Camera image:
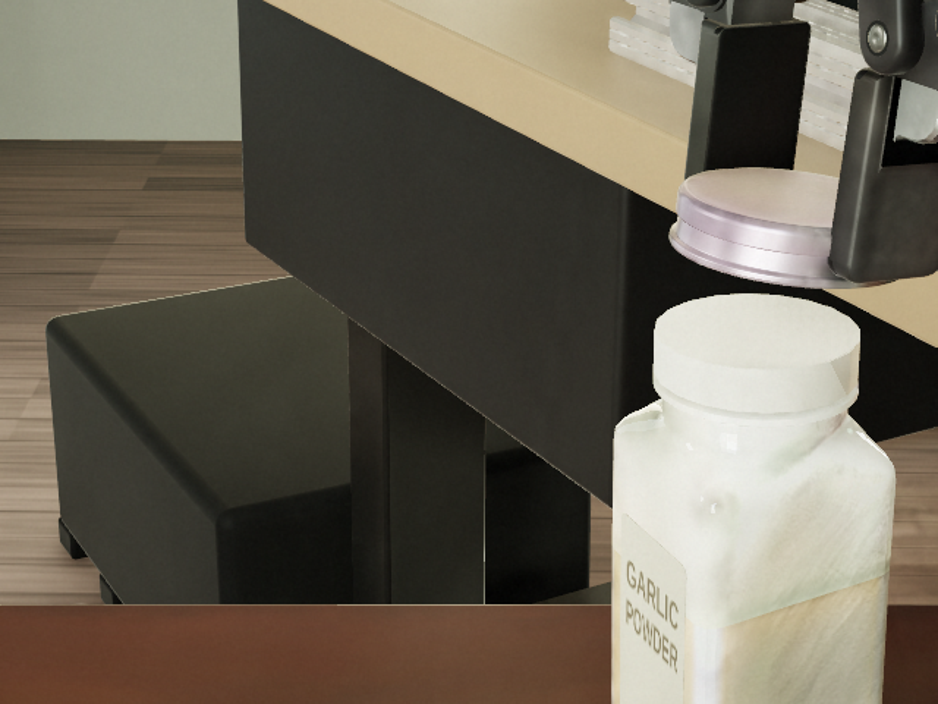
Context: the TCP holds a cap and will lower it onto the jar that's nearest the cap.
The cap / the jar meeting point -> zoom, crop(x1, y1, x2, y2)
crop(458, 0, 938, 480)
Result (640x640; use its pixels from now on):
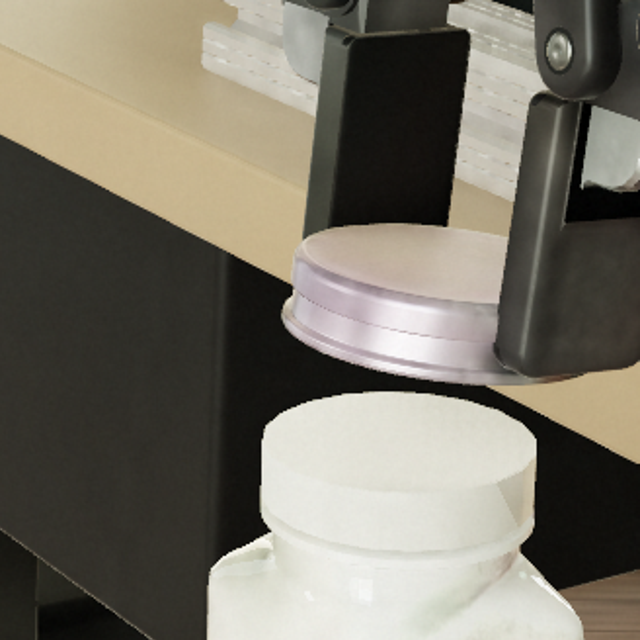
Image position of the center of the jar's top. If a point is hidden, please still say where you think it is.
(399, 440)
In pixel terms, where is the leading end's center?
(440, 338)
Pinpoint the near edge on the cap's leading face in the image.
(440, 384)
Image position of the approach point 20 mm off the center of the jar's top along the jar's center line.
(404, 306)
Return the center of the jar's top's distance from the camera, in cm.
43.8 cm
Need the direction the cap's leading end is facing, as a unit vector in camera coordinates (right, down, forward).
[-0.08, 0.94, 0.32]
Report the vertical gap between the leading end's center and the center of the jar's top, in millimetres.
16.6
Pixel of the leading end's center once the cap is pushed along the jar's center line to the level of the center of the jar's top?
(435, 449)
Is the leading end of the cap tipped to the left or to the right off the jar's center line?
left
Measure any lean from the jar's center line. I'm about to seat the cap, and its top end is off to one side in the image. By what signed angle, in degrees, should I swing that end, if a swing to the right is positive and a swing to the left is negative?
-4°
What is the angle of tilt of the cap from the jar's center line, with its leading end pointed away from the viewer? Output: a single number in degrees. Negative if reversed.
-4
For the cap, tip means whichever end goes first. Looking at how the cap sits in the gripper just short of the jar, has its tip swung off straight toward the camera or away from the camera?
Its tip has swung 4° toward the camera.
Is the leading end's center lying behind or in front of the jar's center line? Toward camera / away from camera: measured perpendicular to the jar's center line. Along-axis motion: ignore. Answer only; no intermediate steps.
in front
